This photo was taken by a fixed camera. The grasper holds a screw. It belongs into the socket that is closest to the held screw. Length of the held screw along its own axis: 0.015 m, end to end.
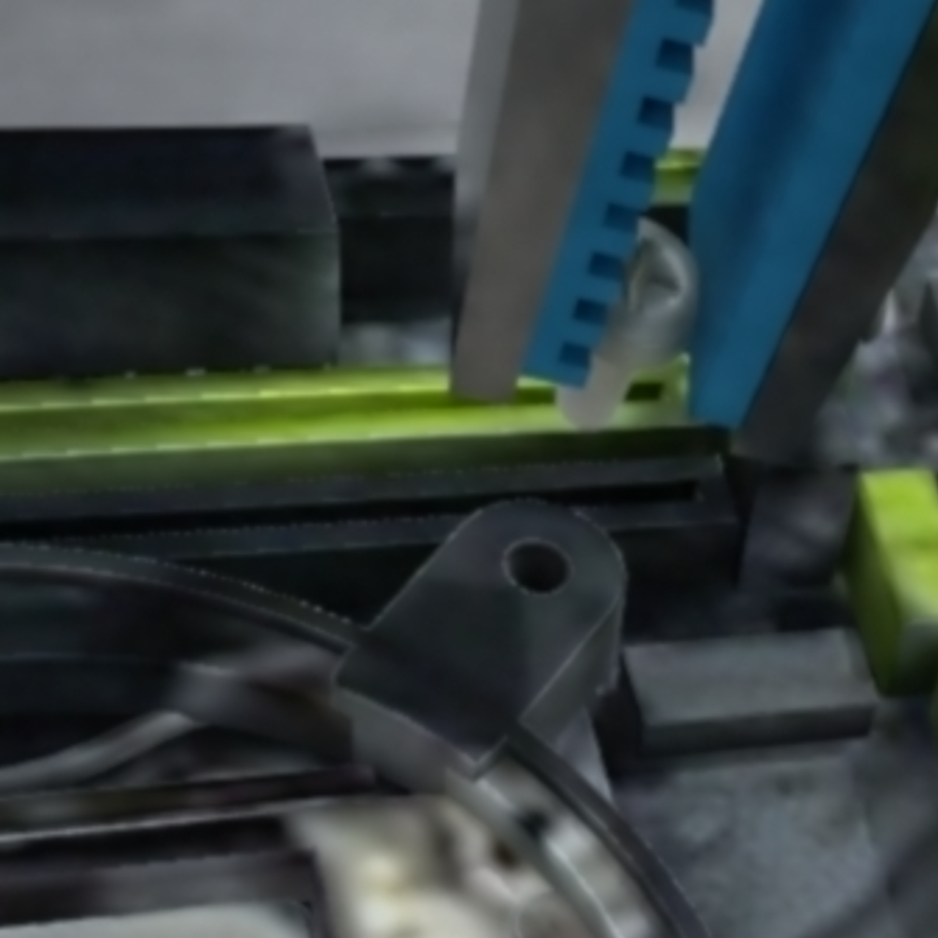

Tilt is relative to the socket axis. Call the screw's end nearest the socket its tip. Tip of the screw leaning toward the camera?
No
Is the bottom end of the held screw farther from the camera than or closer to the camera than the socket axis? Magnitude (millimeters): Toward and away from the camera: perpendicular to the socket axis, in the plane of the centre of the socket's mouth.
2.5 mm farther
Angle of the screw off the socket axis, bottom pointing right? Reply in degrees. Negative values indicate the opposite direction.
-8
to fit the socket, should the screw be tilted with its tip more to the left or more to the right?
right
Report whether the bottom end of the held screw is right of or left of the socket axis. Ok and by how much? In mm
2.0 mm right
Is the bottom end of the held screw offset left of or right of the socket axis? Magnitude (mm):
2.0 mm right
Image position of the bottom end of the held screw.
(585, 404)
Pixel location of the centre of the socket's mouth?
(537, 566)
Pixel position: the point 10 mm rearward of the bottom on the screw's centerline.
(619, 321)
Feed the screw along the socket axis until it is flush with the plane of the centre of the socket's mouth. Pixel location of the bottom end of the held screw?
(570, 543)
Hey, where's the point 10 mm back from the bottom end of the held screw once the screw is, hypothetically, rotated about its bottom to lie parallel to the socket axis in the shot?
(598, 280)
